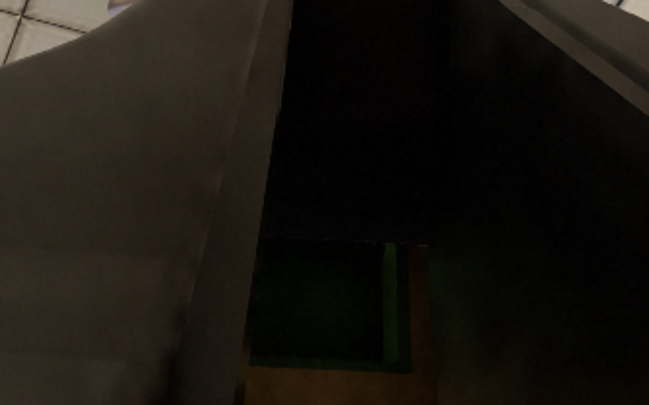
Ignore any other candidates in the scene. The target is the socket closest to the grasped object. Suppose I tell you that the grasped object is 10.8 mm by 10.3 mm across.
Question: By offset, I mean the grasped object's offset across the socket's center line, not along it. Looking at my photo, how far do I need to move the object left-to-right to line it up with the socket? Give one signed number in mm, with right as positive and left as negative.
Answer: -1.8 mm
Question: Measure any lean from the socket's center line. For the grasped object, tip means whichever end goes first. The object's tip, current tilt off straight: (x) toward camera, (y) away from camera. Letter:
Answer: y
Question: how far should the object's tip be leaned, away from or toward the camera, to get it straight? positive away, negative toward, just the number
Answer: -2°
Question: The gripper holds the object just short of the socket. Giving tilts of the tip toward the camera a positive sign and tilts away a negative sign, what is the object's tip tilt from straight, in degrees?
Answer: -2°
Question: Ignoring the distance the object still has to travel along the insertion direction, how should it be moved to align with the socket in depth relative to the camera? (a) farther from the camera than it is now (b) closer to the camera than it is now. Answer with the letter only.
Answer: b
